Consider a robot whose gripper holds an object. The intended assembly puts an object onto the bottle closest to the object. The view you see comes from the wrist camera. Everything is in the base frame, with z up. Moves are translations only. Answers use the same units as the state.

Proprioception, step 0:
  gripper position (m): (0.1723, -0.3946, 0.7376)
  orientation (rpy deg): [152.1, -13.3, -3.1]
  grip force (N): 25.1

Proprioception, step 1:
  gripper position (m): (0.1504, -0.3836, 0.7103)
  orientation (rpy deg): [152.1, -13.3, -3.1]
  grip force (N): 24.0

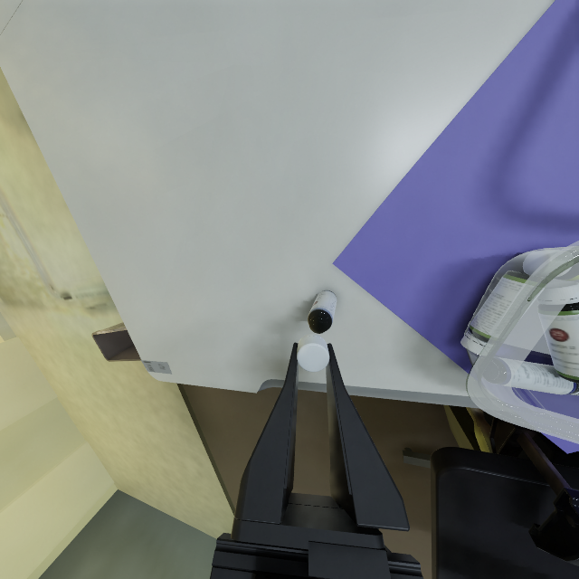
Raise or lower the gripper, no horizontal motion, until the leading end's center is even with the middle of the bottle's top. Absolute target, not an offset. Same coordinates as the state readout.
(0.1504, -0.3836, 0.6752)

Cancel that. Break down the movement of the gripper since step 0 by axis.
(-0.0219, 0.0110, -0.0273)

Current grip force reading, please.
24.0 N
